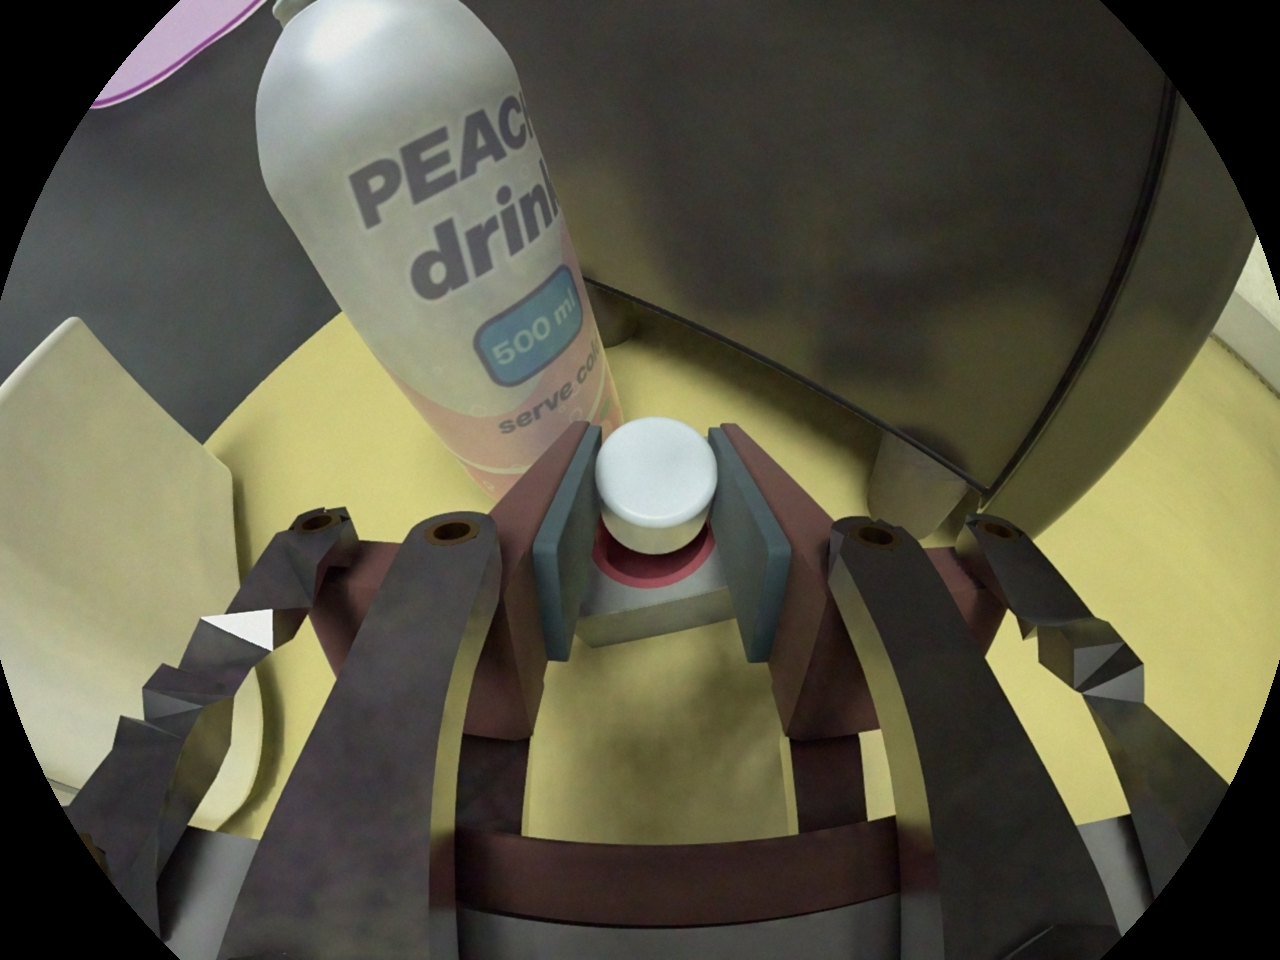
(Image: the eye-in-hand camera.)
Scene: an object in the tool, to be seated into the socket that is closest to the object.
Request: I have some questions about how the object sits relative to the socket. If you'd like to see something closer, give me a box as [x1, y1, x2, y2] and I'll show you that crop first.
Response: [560, 400, 770, 610]
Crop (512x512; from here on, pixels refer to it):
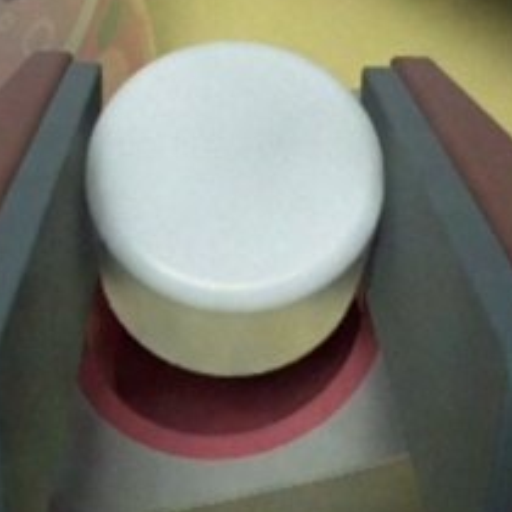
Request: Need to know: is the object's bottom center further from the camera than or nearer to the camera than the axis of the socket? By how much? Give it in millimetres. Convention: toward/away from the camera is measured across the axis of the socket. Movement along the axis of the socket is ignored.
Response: 0.8 mm nearer
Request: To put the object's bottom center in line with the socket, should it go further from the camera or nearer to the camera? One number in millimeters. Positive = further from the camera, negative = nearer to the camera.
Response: +0.8
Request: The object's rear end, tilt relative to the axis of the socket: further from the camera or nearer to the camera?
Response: Nearer
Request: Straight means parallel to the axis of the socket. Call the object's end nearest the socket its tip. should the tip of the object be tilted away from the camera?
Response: no
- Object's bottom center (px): (229, 248)
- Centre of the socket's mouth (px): (222, 305)
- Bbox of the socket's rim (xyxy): [87, 189, 362, 435]
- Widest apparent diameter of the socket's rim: 279 px
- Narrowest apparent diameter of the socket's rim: 241 px
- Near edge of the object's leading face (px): (267, 371)
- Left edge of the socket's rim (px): (90, 348)
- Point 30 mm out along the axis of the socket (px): (165, 142)
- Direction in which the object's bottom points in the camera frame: [0.00, 0.41, 0.91]
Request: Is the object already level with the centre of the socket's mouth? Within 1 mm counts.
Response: No
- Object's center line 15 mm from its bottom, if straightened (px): (202, 162)
